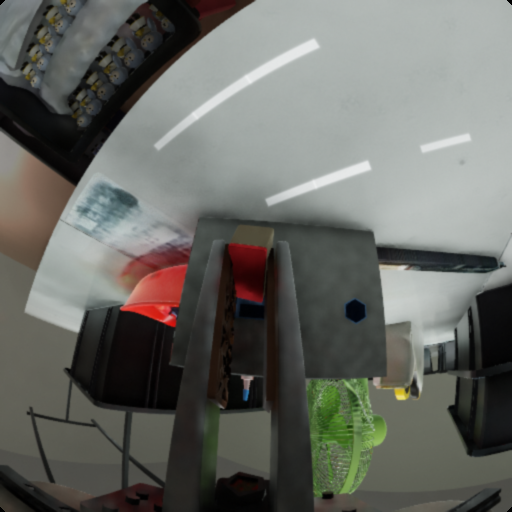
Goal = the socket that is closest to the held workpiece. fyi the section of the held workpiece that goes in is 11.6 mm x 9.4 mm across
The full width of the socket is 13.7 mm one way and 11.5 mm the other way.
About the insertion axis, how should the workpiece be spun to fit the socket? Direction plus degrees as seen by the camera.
CCW 12°

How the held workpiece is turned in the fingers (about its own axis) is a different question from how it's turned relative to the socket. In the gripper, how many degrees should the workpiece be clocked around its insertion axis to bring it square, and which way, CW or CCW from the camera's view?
15° CCW

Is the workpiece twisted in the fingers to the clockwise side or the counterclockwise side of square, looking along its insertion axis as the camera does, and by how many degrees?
the clockwise side, 15 degrees

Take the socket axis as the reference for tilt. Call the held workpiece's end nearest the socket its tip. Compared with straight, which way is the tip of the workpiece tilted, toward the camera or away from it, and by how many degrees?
Toward the camera, 10°

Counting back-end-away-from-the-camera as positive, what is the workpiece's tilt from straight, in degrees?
10 degrees

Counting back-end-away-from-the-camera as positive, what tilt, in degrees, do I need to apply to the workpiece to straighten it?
-10 degrees

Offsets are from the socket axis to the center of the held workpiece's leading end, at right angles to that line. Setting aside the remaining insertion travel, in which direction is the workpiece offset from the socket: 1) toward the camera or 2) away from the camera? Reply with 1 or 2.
2

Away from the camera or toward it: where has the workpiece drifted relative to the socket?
Away from it

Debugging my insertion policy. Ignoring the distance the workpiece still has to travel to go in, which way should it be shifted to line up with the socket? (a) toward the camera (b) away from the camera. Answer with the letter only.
a
